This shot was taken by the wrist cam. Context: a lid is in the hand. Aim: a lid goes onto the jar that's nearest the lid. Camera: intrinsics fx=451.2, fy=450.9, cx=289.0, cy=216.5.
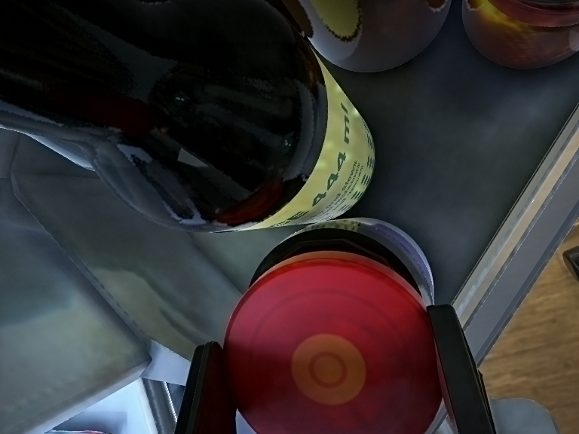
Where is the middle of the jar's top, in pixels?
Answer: (325, 325)

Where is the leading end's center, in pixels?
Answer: (332, 353)

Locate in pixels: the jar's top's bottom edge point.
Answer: (325, 413)

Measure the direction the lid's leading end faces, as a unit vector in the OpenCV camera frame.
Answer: [0.21, -0.14, 0.97]

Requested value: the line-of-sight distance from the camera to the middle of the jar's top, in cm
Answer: 15.3 cm

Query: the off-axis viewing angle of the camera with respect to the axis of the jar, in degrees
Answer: 19

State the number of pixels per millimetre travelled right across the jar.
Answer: 3.0

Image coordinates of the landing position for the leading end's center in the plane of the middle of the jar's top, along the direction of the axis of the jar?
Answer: (338, 344)

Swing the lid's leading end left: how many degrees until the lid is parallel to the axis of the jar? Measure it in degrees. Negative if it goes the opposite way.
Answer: -5

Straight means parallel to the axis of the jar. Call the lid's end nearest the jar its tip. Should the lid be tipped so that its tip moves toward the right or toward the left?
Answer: Its tip should move toward the right.

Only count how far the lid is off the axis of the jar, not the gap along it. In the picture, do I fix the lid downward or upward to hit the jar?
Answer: Fix it upward in the picture.

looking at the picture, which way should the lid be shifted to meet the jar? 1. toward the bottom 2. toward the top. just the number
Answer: 2

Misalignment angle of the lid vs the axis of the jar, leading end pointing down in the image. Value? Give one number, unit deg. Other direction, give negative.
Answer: -8

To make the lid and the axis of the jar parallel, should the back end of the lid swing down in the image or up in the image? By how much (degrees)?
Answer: 8° up
